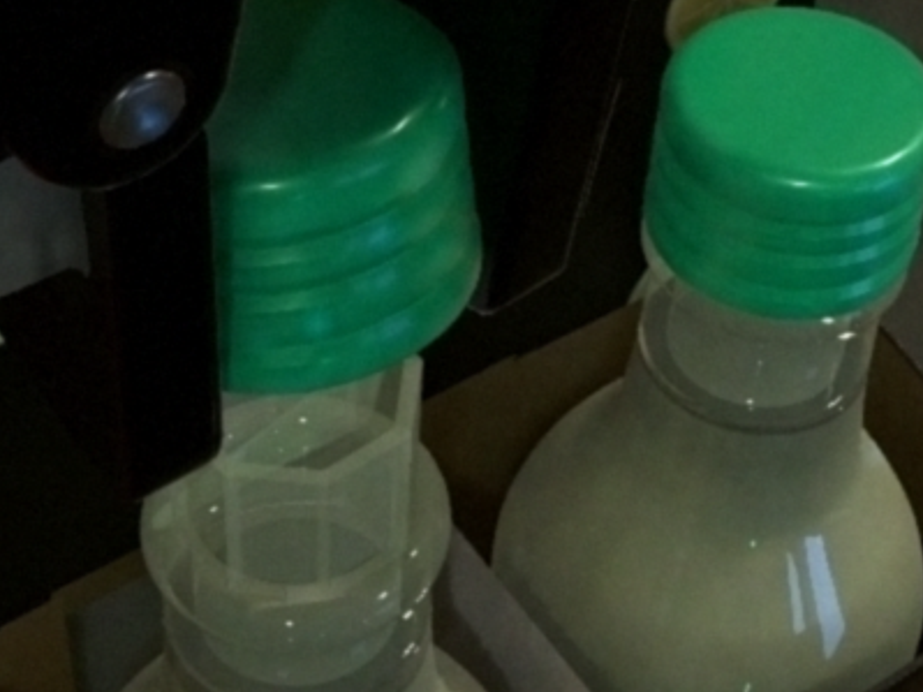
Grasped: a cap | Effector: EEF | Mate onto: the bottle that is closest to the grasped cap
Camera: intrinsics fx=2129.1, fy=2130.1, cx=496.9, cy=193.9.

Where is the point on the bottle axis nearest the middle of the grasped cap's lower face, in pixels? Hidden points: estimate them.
[292, 219]

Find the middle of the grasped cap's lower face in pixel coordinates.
[298, 281]

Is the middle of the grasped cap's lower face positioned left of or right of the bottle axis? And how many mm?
0.4 mm right

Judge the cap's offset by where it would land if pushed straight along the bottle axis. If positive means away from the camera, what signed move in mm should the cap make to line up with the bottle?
+6.2 mm

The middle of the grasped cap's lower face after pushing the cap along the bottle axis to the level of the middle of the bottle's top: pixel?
[300, 446]

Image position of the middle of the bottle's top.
[294, 384]

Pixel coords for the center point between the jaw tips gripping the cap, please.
[278, 290]

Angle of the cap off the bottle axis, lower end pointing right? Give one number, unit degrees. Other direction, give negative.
7

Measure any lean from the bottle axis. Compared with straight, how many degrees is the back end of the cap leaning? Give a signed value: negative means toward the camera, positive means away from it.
+9°

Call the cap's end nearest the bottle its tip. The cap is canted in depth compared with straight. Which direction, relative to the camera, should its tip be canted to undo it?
Away from the camera

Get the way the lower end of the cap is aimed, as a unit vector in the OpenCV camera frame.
[0.08, 0.82, 0.57]
